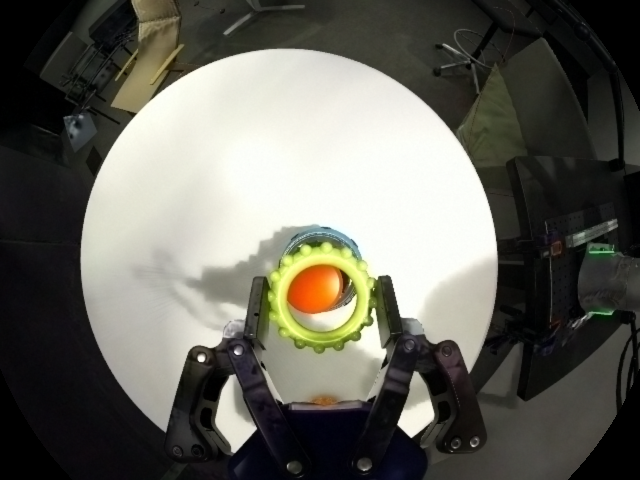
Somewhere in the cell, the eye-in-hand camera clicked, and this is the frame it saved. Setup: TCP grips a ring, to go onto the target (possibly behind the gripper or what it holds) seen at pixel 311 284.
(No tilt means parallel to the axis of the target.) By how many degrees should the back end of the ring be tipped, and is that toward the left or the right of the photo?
5°, toward the left.
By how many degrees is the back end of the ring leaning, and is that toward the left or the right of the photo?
5°, toward the right.
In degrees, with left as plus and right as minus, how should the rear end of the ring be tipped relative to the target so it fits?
+5°
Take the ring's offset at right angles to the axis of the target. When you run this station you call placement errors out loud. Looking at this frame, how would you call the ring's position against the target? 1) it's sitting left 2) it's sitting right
2
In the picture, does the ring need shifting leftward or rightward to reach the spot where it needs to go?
It needs shifting leftward.
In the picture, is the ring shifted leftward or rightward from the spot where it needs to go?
It's shifted rightward.
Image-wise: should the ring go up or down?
Up
